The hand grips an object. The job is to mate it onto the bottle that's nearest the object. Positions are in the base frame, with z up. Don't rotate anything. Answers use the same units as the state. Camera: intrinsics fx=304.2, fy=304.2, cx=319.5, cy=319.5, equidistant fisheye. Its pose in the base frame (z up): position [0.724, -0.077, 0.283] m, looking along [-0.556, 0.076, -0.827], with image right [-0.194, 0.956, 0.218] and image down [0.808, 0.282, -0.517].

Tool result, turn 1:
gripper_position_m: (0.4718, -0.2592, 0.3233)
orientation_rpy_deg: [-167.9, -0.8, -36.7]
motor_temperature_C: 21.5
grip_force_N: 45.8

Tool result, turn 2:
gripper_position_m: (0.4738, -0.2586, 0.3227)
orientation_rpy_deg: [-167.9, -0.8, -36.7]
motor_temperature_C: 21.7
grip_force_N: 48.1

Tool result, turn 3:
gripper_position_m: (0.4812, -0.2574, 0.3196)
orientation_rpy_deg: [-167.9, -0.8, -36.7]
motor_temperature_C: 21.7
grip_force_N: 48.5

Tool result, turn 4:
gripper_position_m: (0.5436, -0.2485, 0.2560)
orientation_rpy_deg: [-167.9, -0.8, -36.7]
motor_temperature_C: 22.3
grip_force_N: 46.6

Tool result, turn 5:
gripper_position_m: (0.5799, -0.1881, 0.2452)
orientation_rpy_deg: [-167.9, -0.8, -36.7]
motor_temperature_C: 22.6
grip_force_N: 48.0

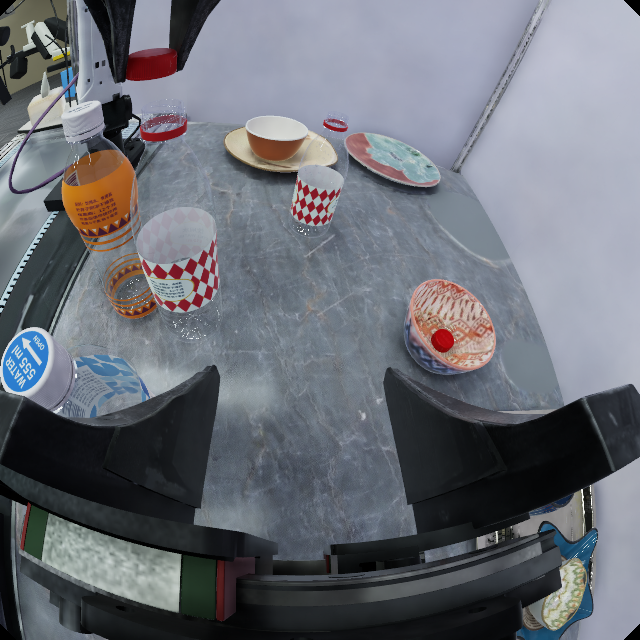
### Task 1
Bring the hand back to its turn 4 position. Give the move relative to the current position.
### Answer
(-0.0363, -0.0604, 0.0108)
